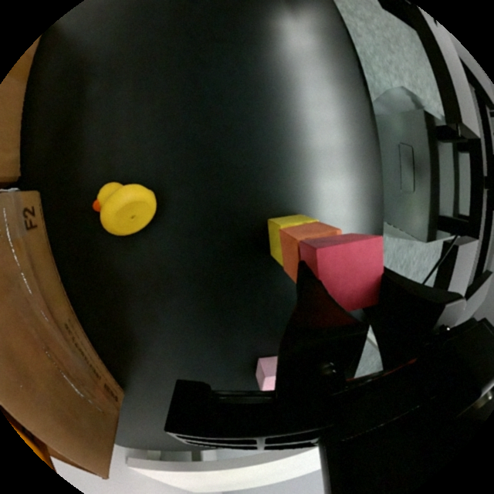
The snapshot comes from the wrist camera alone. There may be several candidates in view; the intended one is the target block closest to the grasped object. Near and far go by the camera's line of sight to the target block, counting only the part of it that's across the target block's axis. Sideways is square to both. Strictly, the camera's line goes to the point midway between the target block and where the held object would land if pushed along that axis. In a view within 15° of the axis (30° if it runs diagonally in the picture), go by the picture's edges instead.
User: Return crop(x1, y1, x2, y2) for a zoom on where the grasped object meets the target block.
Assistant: crop(280, 200, 390, 310)
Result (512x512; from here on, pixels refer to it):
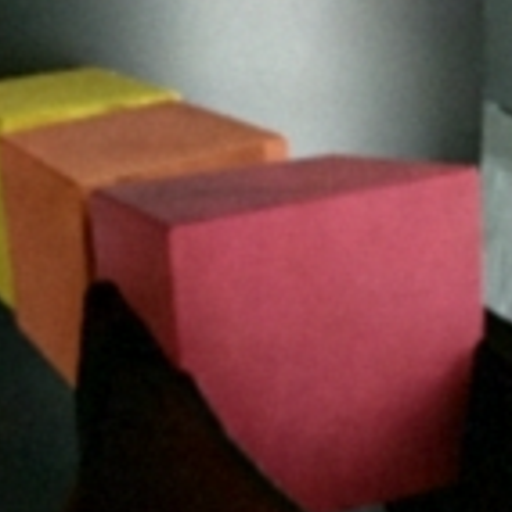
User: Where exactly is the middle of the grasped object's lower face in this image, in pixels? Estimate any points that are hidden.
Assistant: (227, 295)
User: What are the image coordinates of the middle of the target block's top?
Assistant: (197, 276)
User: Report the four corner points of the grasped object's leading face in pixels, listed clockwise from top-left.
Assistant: (86, 186), (335, 151), (345, 390), (109, 436)
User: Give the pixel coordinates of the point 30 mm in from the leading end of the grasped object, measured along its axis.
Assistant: (323, 353)
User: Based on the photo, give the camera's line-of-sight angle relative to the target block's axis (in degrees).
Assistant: 37°
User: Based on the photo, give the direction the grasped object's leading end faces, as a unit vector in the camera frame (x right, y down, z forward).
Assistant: [0.03, -0.13, 0.99]
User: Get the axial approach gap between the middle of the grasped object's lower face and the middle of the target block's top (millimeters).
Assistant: 7.4 mm
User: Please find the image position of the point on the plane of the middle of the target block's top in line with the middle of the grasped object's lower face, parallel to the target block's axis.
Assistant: (200, 277)
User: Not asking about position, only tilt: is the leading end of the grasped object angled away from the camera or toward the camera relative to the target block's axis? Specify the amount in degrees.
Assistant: away, 15°
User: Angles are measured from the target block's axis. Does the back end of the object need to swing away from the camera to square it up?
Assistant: Yes
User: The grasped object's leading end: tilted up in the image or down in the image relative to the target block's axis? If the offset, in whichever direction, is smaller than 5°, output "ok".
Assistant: ok
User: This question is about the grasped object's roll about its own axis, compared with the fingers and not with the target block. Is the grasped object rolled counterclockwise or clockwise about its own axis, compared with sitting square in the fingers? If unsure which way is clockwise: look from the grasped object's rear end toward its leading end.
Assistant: counterclockwise
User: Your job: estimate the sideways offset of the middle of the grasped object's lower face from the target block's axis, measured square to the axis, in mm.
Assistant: 0.5 mm
